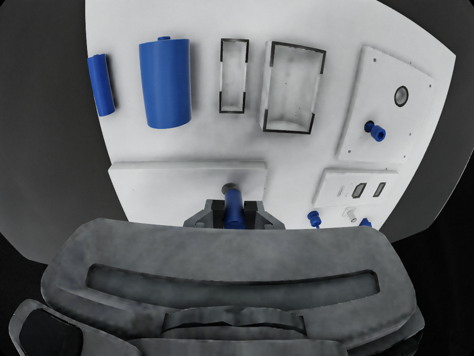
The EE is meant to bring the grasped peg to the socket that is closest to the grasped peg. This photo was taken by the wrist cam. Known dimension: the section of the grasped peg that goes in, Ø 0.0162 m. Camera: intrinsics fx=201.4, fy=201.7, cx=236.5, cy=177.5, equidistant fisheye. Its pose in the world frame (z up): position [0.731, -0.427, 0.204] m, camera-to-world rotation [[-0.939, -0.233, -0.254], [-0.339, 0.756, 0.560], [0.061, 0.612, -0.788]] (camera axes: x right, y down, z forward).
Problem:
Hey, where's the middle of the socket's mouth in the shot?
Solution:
[230, 190]
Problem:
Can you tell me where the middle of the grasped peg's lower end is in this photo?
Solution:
[233, 195]
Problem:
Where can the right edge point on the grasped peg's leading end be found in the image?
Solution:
[241, 195]
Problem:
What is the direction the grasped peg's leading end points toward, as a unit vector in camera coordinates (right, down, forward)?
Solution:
[-0.04, -0.42, 0.91]
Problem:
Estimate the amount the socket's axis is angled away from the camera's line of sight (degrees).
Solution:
41.2
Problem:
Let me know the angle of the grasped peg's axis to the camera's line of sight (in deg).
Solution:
30.0
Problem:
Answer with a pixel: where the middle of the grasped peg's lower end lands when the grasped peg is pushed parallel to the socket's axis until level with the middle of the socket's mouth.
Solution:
[233, 193]
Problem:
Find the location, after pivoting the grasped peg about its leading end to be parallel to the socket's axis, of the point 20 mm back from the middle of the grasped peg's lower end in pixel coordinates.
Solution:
[234, 211]
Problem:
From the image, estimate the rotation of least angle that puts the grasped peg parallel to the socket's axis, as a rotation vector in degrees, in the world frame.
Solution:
[-12, -5, 0]
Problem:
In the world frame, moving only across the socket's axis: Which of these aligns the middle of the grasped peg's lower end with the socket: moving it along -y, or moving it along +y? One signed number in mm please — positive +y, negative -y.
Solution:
-3.0
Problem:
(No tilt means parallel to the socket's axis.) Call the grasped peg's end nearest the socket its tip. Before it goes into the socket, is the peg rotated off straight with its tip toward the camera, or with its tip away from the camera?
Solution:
It's rotated with its tip away from the camera.
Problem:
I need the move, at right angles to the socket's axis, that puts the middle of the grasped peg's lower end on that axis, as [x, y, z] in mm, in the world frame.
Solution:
[3.4, -3.0, 0.0]
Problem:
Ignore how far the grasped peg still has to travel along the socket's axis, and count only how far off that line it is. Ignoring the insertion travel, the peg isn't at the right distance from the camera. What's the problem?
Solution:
It's too far from the camera.
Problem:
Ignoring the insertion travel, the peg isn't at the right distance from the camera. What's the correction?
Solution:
Bring it closer to the camera.
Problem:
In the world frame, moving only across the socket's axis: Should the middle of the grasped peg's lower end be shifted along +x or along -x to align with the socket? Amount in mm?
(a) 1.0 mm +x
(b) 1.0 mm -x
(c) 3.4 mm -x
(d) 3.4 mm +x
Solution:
d
